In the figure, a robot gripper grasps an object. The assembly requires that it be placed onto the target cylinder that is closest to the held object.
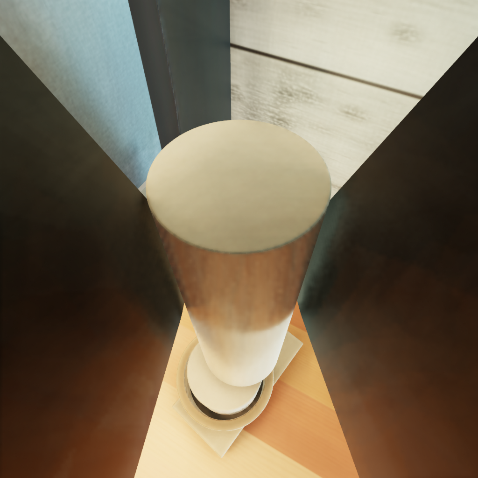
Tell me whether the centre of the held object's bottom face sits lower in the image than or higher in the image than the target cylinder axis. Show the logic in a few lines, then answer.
Lower end at [241, 346], target cylinder at [225, 368]
Gap along the axis ≈ 2.4 mm
Pushed straight on, it lands at [241, 347]
Its miss has a component of 20.4 px toward the top of the picture
Scale that way ≈ 2.74 px/mm
Offset = 20.4 / 2.74 = 7.4 mm
=> higher

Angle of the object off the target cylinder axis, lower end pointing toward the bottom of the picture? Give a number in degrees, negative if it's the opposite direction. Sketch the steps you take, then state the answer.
Lower end at [241, 346]
50 mm back along its center line: [240, 287]
If it were straight, that would be at [241, 300]
The difference has a component of 13.1 px toward the top of the picture
At about 3.76 px/mm, that's 13.1 / 3.76 = 3.5 mm
Its upper end leans asin(3.5 / 50) = 4° that way, so its lower end points toward the bottom of the picture
=> 4
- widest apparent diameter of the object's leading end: 76 px
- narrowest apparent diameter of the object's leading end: 75 px
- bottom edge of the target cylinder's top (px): [224, 411]
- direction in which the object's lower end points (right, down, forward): [0.01, 0.57, 0.82]
